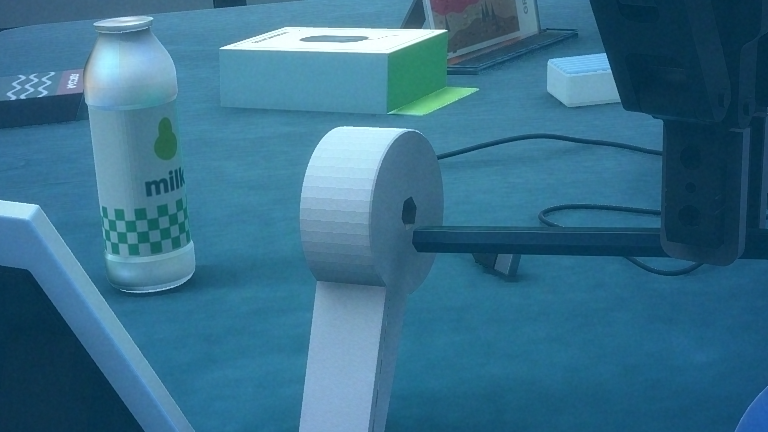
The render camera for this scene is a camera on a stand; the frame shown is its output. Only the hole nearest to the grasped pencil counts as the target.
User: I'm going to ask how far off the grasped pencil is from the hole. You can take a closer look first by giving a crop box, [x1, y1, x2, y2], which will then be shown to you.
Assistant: [350, 140, 520, 310]
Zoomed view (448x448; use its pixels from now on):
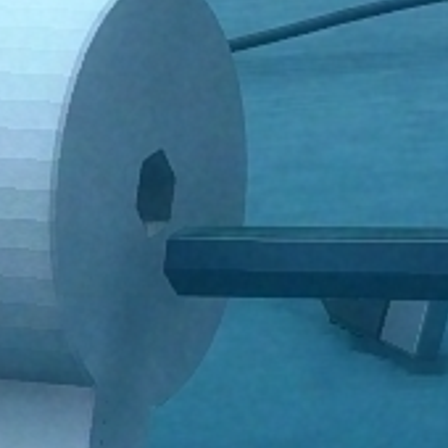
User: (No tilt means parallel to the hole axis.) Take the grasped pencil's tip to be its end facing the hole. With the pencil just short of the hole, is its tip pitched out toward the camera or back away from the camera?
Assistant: Back away from the camera
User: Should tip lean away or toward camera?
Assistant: toward
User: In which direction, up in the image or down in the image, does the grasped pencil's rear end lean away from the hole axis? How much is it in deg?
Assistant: 2.9° up
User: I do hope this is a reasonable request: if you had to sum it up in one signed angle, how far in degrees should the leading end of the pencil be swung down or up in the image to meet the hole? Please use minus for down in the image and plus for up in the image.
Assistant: +2.9°
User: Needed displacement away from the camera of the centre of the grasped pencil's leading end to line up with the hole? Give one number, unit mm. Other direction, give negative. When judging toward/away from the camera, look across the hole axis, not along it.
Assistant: +2.8
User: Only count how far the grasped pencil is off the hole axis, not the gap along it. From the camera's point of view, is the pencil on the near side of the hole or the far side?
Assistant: The near side.
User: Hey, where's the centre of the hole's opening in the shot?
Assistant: (155, 192)
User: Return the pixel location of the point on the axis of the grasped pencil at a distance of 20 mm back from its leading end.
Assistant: (328, 262)
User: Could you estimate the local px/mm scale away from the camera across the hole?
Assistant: 3.7
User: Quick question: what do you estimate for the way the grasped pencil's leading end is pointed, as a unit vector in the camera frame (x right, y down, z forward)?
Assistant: [-0.83, 0.00, 0.56]
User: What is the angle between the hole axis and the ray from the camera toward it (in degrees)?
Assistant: 64.1
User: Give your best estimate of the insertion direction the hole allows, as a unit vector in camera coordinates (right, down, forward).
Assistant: [-0.89, -0.06, 0.45]
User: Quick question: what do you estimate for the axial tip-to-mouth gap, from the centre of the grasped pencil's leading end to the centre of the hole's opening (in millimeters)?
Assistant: 5.2
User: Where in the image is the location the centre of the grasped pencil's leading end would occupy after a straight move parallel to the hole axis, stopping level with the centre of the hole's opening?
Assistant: (141, 257)
